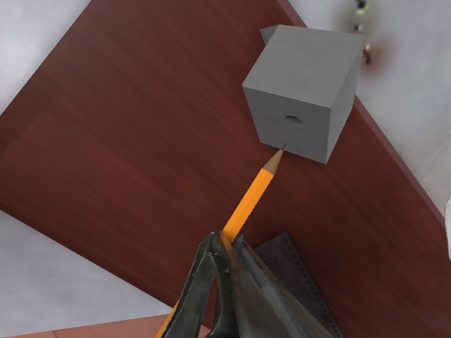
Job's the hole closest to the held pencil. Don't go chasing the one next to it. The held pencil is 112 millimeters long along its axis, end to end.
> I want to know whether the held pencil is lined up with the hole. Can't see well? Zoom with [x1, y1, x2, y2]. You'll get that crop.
[240, 90, 340, 190]
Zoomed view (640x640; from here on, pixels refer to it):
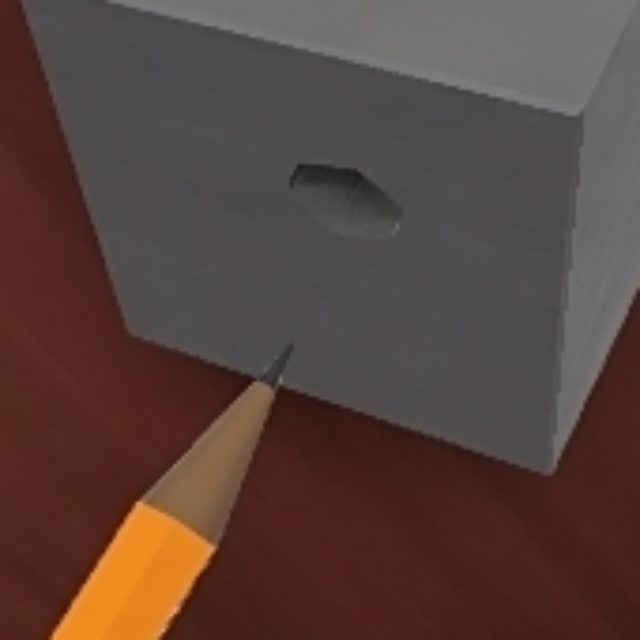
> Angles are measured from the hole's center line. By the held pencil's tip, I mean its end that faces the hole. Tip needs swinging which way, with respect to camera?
Away from the camera.
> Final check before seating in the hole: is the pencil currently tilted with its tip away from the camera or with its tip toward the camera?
It is tilted with its tip 12° toward the camera.
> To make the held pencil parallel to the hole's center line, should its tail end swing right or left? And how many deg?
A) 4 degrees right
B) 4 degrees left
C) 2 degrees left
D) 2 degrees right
A
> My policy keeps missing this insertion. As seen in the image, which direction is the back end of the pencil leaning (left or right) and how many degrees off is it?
Left, 4 degrees
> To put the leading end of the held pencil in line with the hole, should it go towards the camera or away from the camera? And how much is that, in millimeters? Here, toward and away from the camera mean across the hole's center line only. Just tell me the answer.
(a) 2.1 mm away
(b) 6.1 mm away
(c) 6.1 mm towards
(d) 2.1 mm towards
d
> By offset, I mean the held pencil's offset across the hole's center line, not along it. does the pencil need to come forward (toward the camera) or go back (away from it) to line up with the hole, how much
forward, 2.1 mm
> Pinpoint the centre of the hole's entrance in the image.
[344, 202]
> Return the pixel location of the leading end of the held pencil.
[292, 344]
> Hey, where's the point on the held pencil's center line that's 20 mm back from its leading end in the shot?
[155, 560]
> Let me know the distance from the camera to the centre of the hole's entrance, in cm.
14.6 cm
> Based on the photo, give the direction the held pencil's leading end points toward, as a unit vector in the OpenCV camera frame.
[0.54, -0.84, 0.05]
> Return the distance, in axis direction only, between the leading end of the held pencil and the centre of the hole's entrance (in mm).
11.9 mm
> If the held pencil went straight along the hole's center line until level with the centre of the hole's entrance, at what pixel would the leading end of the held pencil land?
[355, 223]
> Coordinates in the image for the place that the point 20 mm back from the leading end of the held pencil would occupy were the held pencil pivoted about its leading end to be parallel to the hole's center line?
[178, 560]
